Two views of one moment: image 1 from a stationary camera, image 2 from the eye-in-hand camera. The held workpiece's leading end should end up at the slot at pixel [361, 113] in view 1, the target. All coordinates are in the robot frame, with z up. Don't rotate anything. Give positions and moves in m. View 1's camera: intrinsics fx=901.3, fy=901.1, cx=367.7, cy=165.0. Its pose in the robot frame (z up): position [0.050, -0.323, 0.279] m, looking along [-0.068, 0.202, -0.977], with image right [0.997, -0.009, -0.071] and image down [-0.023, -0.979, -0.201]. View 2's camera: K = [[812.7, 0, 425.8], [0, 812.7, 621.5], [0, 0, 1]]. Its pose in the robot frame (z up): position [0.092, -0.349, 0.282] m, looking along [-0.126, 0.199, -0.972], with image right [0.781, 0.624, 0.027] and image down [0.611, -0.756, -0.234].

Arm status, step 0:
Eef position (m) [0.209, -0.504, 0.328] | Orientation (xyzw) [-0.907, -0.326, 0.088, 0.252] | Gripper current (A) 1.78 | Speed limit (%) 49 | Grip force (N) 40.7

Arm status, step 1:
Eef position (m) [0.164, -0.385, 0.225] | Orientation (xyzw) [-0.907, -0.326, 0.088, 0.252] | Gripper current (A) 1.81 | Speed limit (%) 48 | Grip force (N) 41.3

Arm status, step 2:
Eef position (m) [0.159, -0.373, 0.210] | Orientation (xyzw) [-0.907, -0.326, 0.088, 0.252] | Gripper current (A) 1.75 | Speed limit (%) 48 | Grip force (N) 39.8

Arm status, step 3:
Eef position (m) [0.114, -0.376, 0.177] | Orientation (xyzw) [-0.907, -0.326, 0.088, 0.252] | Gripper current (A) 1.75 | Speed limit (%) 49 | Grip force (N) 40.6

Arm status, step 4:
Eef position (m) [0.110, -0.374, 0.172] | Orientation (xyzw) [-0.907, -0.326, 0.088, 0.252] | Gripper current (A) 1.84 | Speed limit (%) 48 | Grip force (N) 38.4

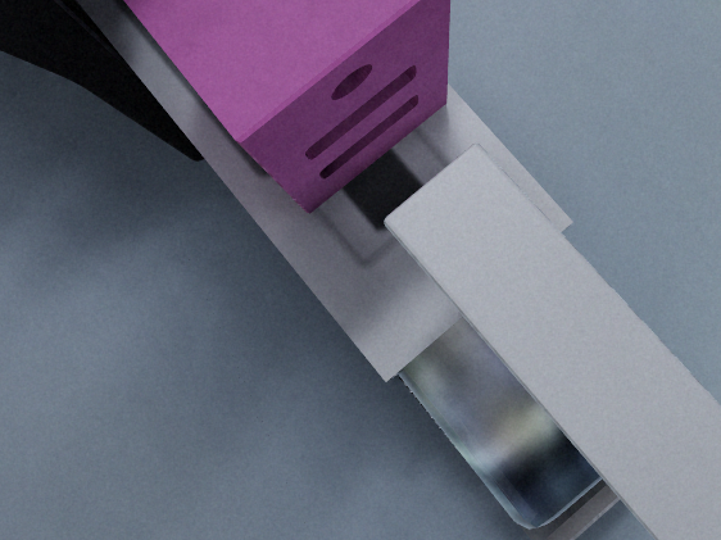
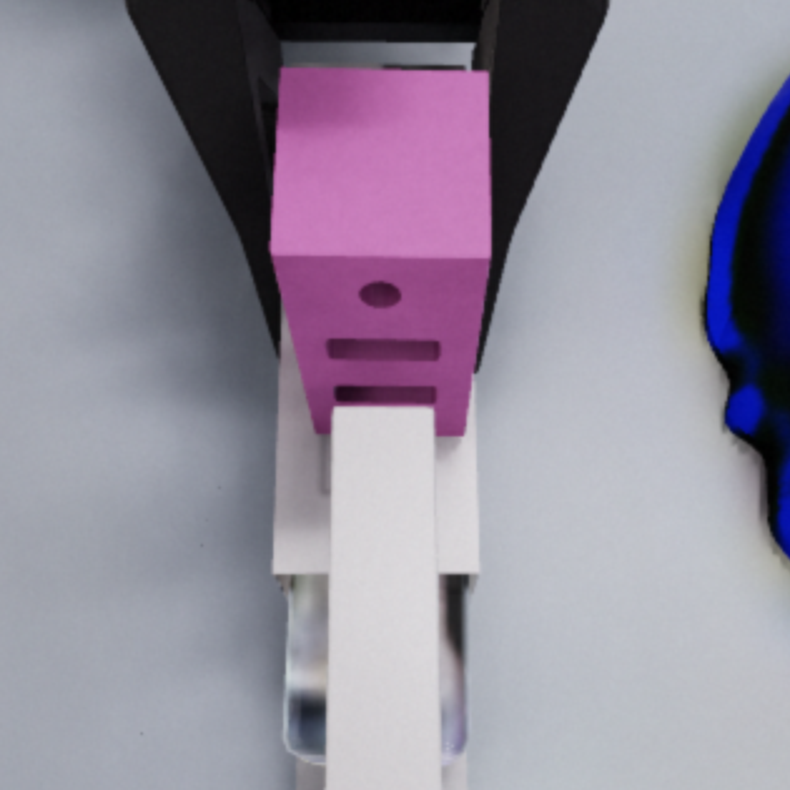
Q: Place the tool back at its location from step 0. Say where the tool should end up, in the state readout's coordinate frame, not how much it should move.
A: [0.209, -0.504, 0.328]
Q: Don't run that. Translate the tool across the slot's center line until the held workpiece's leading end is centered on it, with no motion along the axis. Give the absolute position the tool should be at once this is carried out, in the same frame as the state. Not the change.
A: [0.110, -0.374, 0.166]
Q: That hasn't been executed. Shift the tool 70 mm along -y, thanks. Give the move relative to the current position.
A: [0.000, -0.070, 0.000]
